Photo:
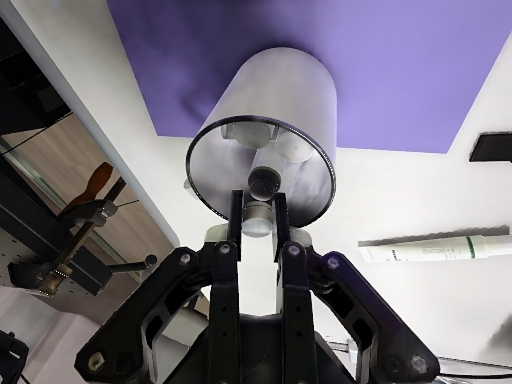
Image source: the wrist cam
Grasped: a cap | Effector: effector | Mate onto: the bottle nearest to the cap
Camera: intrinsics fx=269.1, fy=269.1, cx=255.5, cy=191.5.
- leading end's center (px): (256, 211)
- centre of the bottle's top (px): (261, 192)
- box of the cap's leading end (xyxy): [240, 200, 273, 221]
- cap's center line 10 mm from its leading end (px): (256, 224)
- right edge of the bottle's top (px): (272, 195)
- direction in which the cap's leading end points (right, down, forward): [0.00, -0.73, 0.69]
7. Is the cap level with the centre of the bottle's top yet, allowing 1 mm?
no
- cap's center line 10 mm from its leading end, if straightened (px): (253, 223)
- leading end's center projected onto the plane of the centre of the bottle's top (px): (261, 194)
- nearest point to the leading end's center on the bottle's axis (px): (256, 210)
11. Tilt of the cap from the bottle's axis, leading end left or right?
left
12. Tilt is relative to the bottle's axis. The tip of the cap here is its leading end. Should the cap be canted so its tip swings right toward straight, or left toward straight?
Right
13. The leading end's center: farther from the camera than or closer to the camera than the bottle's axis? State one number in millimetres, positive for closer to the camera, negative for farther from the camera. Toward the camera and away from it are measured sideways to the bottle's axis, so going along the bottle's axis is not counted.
-1.5
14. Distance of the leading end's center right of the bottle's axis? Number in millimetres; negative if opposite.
+0.6
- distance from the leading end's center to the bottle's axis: 1.6 mm
